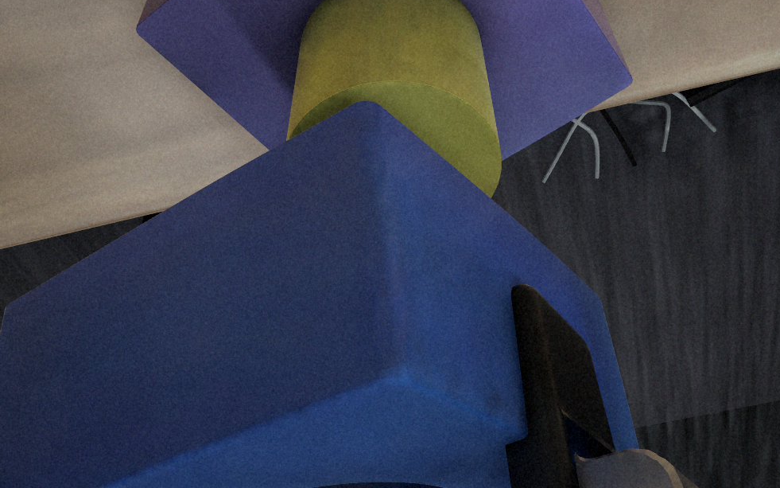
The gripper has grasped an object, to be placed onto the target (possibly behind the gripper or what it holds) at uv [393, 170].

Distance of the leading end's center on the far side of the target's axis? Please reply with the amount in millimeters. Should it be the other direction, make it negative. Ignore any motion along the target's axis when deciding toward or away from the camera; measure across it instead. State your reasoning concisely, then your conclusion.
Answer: Leading end at x=326, y=303, target at x=393, y=170
Gap along the axis ≈ 16.0 mm
Pushed straight on, it lands at x=328, y=238
Its miss has a component of 67.6 px to the far side
Scale that way ≈ 4.03 px/mm
Offset = 67.6 / 4.03 = 16.8 mm
Answer: 16.8

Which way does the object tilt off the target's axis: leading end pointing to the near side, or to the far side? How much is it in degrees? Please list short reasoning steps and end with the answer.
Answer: If it were straight, the object would be seen about 49° from end-on
It's seen about 61° from end-on
Its back end leans 61 - 49 = 12° to the far side, so its leading end points to the near side
Answer: Near side, 12 degrees

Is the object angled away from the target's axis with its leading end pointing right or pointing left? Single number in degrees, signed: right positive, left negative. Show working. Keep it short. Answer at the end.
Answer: Leading end at x=326, y=303
30 mm back along its center line: x=338, y=471
If it were straight, that would be at x=322, y=455
The difference has a component of 14.0 px right
At about 6.57 px/mm, that's 14.0 / 6.57 = 2.1 mm
Its back end leans asin(2.1 / 30) = 4° that way, so its leading end points left
Answer: -4

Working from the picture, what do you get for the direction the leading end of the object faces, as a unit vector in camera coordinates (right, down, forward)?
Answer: [-0.11, -0.83, 0.55]

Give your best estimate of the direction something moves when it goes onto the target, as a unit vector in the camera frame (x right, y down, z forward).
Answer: [-0.05, -0.70, 0.71]
